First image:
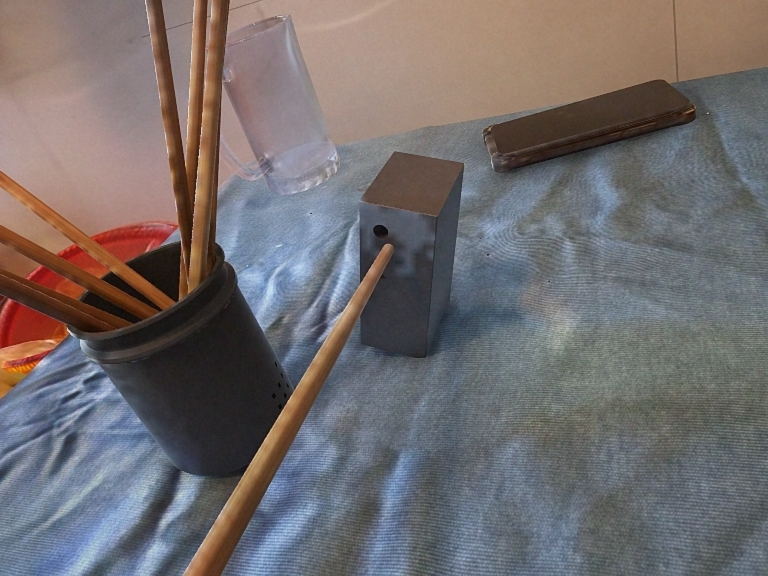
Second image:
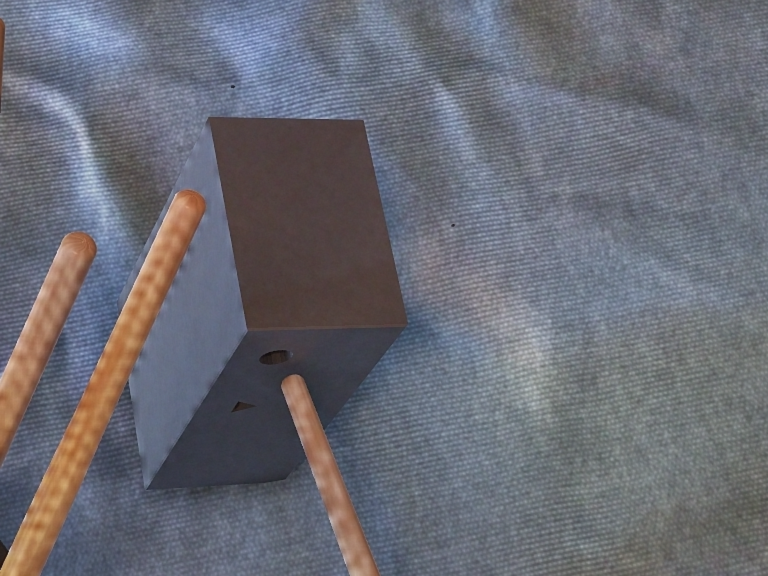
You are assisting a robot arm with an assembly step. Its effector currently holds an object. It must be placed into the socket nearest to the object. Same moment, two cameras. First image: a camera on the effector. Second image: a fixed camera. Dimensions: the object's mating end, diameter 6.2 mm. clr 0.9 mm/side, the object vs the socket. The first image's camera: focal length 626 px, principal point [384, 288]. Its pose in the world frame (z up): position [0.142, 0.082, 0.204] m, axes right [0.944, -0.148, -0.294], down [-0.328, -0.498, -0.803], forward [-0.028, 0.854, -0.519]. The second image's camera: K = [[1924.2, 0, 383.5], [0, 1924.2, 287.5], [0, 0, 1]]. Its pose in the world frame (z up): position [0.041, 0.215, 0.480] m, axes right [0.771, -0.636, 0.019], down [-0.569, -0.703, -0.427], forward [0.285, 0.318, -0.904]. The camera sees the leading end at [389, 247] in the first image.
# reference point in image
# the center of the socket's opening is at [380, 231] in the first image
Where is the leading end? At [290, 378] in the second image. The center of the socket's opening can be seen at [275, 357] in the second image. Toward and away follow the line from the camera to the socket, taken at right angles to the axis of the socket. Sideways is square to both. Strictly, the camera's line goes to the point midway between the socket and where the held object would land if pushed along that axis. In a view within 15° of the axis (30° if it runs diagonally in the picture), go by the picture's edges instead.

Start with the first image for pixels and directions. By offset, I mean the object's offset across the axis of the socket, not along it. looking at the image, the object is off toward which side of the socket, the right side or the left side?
the right side
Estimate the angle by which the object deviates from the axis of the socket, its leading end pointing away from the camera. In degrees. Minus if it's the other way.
12.2
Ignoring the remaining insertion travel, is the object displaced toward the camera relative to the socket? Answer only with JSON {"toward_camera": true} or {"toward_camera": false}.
{"toward_camera": false}
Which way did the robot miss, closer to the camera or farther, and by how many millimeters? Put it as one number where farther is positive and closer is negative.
+4.1 mm
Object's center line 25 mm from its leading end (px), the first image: [377, 268]
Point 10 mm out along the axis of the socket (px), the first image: [374, 242]
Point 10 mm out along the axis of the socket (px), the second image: [283, 396]
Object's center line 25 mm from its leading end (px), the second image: [323, 465]
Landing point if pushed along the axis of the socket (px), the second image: [289, 369]
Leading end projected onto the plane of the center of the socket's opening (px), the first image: [390, 245]
